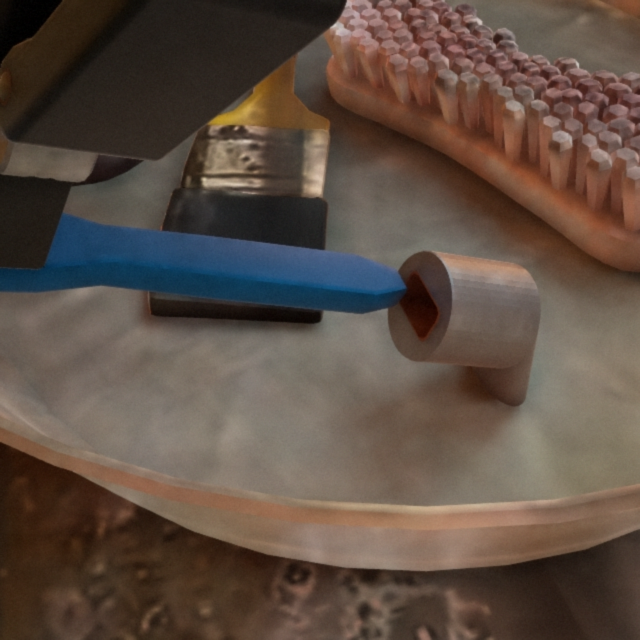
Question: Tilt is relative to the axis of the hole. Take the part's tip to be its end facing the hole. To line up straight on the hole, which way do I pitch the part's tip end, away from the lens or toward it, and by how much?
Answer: Toward the lens, 7°
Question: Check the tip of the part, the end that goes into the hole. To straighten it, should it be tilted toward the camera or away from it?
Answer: Toward the camera
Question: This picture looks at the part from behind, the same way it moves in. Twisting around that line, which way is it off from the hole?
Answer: Clockwise.
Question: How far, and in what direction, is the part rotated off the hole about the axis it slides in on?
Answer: 5 degrees clockwise
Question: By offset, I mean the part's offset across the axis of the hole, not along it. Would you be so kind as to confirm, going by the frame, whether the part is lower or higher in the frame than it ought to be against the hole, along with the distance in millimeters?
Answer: Higher, 4.0 mm
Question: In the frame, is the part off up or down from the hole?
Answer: up
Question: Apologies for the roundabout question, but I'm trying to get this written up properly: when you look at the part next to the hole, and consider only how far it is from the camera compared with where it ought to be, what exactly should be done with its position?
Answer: Move it closer to the camera
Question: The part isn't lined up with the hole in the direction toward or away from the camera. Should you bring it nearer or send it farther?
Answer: Nearer
